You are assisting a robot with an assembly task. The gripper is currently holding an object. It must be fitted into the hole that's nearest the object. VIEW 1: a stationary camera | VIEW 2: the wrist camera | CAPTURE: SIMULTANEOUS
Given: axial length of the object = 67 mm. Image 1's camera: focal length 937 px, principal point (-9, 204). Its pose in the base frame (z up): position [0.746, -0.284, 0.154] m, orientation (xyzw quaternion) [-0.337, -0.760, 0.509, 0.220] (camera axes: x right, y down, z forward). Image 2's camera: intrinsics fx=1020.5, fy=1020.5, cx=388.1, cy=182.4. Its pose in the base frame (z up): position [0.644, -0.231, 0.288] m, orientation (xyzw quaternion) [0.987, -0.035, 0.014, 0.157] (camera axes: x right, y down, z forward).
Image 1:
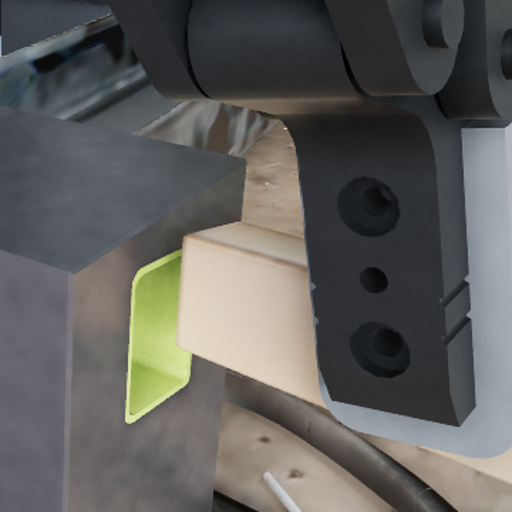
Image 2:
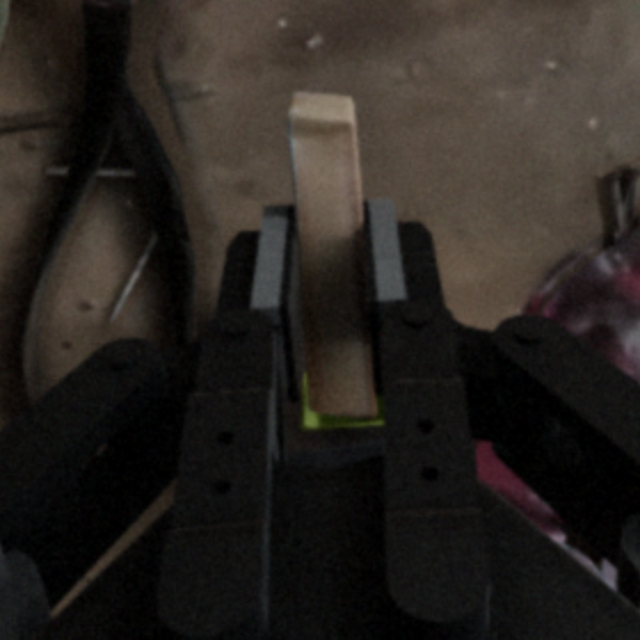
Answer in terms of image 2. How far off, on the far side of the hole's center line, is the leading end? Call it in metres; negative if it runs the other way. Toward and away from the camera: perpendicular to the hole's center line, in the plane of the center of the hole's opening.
-0.0106
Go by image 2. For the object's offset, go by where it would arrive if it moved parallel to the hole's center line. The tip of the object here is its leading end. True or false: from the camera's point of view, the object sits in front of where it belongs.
True
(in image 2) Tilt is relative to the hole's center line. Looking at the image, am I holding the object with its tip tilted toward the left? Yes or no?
Yes
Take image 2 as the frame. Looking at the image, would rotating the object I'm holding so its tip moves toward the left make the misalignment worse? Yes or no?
Yes
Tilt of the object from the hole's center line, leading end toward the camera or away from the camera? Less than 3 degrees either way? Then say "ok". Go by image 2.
ok
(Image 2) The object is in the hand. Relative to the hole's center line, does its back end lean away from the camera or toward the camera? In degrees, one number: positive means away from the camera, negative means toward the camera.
-1.1
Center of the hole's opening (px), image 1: (163, 332)
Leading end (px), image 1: (200, 281)
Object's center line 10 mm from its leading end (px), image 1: (261, 303)
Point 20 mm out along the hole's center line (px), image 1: (288, 376)
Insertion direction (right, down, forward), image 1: [-0.79, -0.23, 0.57]
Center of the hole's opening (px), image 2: (348, 395)
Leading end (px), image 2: (344, 398)
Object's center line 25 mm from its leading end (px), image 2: (338, 294)
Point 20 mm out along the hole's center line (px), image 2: (334, 317)
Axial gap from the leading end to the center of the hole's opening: 0.0054 m
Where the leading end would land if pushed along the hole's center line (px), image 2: (348, 419)
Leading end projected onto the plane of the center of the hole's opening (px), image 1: (167, 271)
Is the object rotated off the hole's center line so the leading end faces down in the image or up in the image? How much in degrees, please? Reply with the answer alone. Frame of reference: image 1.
2.5 degrees up
